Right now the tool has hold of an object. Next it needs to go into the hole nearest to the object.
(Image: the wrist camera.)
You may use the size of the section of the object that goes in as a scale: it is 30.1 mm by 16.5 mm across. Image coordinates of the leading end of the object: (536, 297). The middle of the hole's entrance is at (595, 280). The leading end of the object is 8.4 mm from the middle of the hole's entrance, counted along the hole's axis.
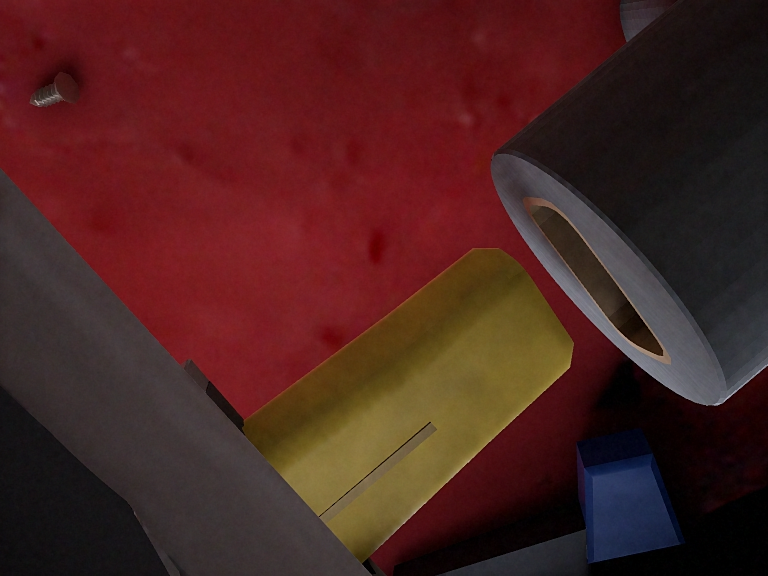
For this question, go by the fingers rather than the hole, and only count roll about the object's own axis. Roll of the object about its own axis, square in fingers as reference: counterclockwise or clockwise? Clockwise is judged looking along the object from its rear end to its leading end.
clockwise

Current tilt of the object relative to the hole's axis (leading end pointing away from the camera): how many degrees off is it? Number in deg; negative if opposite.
0.2

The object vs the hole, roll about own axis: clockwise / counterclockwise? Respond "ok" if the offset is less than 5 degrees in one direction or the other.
clockwise

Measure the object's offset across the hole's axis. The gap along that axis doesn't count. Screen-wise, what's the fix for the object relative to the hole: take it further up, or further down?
Take it further down on the screen.

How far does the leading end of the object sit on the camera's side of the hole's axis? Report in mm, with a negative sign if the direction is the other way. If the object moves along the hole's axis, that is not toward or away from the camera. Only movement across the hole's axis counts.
-4.8

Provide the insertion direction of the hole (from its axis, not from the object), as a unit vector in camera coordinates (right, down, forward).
[0.77, -0.64, 0.01]

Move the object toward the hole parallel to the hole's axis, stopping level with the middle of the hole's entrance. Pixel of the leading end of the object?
(573, 266)
